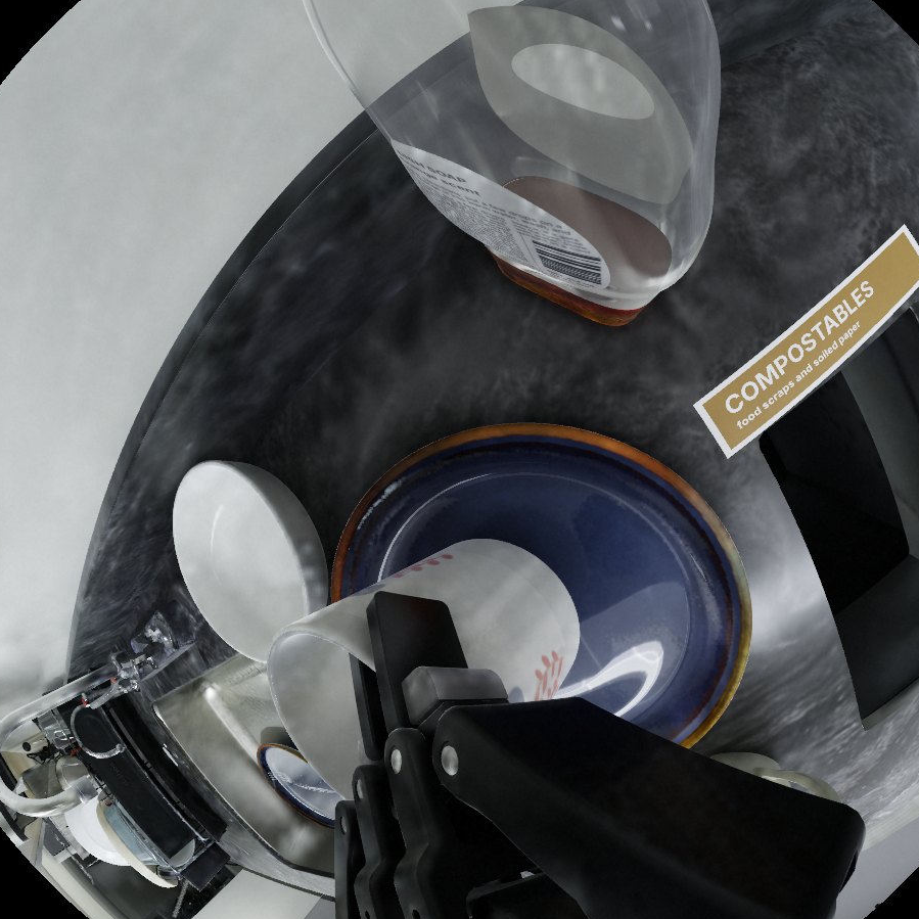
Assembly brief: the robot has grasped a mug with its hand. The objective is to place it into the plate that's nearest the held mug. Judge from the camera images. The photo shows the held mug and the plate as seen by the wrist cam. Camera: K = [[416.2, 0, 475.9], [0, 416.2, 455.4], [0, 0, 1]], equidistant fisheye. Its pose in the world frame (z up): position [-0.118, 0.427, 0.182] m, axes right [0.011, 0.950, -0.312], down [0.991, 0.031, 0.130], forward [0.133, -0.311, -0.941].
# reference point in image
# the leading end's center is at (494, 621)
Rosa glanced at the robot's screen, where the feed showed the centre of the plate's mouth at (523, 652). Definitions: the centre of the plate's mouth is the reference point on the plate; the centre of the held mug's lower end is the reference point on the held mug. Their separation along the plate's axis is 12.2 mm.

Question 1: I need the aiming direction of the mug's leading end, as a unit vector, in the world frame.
[0.03, 0.18, -0.98]
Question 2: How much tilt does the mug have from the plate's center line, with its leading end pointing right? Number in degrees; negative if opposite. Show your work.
Leading end at (494, 621)
50 mm back along its center line: (434, 676)
If it were straight, that would be at (456, 685)
The difference has a component of 24.7 px left
At about 2.73 px/mm, that's 24.7 / 2.73 = 9.0 mm
Its rear end leans asin(9.0 / 50) = 10° that way, so its leading end points right
Answer: 10
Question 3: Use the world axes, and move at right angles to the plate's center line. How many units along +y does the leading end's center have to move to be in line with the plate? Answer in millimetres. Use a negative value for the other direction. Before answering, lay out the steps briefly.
Move right ≈ 19.0 mm, along [0.34, 0.94, 0.00]
Move farther from the camera ≈ 18.7 mm, along [0.94, -0.34, 0.00]
y: 19.0 × 0.94 + 18.7 × -0.34 = 11.5 mm
Answer: 11.5
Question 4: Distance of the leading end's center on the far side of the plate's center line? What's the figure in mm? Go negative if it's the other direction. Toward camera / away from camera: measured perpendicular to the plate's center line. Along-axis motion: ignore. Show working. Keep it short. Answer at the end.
Leading end at (494, 621), plate at (523, 652)
Gap along the axis ≈ 12.2 mm
Pushed straight in, it lands at (501, 609)
Its miss has a component of 30.8 px closer to the camera
Scale that way ≈ 1.65 px/mm
Offset = 30.8 / 1.65 = 18.7 mm
Answer: -18.7
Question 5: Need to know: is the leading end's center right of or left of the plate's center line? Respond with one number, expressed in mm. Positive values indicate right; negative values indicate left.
-19.0
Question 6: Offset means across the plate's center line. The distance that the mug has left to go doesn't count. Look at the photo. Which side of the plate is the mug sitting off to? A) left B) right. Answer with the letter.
A
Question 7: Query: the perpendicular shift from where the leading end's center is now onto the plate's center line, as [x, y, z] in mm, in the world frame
[24.0, 11.6, 0.0]
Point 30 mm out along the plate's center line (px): (508, 688)
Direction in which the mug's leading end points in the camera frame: [0.48, -0.09, 0.87]
